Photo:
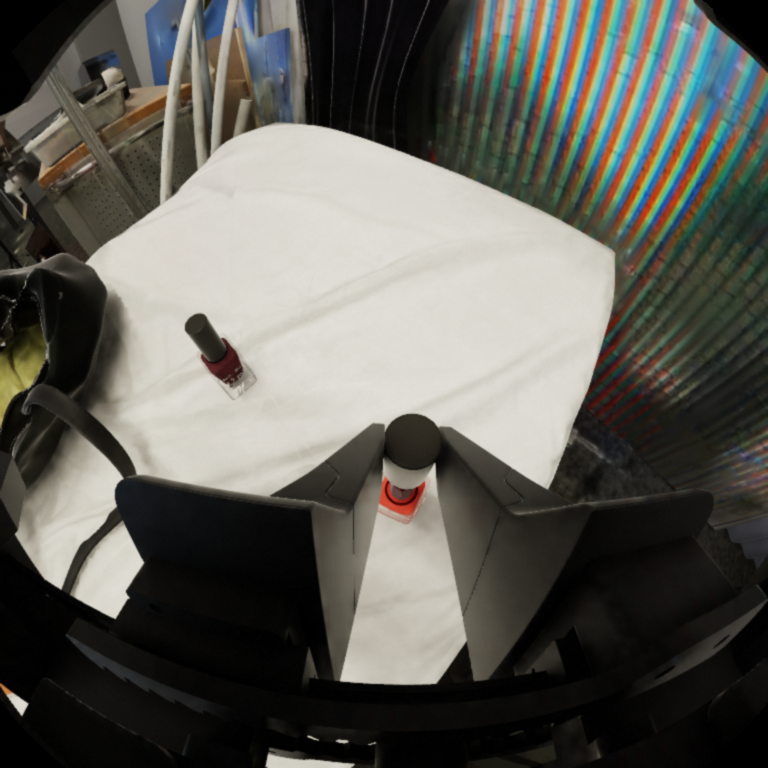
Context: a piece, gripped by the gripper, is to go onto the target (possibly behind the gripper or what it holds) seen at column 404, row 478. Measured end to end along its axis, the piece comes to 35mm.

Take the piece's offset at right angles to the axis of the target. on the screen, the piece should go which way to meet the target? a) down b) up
b

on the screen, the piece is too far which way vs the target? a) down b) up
a

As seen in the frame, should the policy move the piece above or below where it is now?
Above

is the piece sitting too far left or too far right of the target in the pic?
too far left

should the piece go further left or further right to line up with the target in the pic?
further right

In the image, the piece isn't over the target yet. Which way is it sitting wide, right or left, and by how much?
Left, 1 mm
